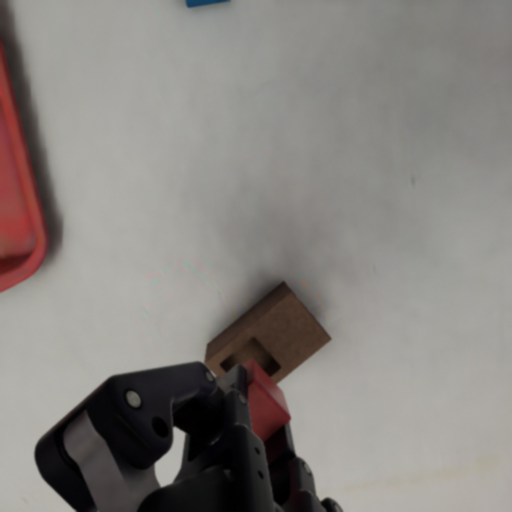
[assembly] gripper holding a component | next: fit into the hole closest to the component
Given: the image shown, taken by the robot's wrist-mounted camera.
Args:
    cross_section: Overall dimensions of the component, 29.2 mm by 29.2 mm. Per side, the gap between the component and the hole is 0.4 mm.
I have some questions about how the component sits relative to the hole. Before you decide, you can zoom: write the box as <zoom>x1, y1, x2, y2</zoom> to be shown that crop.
<zoom>170, 300, 330, 460</zoom>
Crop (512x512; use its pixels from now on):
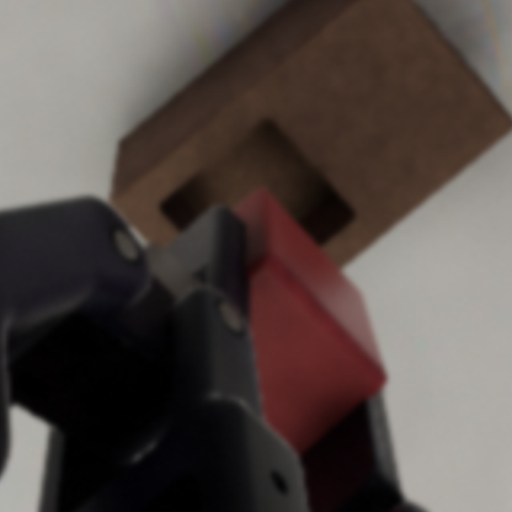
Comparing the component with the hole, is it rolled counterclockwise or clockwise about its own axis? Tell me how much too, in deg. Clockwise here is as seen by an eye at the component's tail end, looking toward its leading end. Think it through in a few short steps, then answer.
Across its leading end, its midline runs from x=195, y=343 to x=313, y=238
Matched to the hole, that would run from x=194, y=342 to x=315, y=239
So it's rolled about 2° counterclockwise
=> Counterclockwise, 2°
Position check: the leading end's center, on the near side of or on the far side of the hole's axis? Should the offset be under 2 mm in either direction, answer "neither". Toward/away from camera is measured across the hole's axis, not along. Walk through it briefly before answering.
Leading end at x=254, y=290, hole at x=258, y=211
Gap along the axis ≈ 24.1 mm
Pushed straight in, it lands at x=247, y=225
Its miss has a component of 12.0 px to the far side
Scale that way ≈ 4.49 px/mm
Offset = 12.0 / 4.49 = 2.7 mm
=> Far side
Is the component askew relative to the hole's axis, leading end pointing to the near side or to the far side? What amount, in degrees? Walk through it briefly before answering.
If it were straight, the component would be seen about 32° from end-on
It's seen about 26° from end-on
Its tail end leans 32 - 26 = 6° to the near side, so its leading end points to the far side
=> Far side, 6°
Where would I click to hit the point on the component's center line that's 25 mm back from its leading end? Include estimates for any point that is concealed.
x=260, y=366
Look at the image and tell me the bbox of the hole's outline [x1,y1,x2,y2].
[155, 114, 358, 305]
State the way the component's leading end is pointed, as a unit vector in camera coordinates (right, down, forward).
[-0.06, -0.06, 1.00]
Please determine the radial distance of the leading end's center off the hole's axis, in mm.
3.7 mm
